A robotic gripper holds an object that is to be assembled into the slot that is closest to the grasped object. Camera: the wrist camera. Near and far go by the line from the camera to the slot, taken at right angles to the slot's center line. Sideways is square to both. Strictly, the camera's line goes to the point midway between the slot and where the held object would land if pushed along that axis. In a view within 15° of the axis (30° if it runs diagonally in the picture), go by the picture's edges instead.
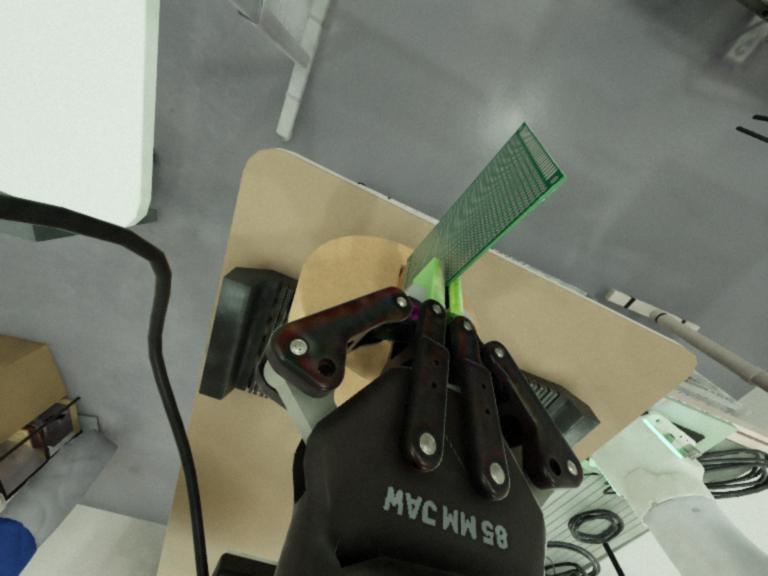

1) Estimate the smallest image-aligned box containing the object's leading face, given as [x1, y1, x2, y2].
[392, 258, 409, 334]
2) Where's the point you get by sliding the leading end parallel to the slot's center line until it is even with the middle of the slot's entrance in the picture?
[398, 296]
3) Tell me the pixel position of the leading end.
[401, 291]
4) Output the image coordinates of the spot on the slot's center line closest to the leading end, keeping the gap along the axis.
[400, 293]
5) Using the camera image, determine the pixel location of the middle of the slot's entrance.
[397, 298]
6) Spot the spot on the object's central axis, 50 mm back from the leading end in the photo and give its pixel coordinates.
[444, 245]
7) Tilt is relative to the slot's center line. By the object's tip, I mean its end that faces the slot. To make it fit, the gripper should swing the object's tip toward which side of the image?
Right
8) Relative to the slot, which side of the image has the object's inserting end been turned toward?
Left
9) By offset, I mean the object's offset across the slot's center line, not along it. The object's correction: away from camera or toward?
Toward the camera.
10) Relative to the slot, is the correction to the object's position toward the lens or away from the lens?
Toward the lens
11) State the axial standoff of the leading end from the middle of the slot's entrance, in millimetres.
5.3 mm
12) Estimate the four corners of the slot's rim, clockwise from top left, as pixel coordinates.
[401, 263], [406, 266], [393, 344], [386, 341]
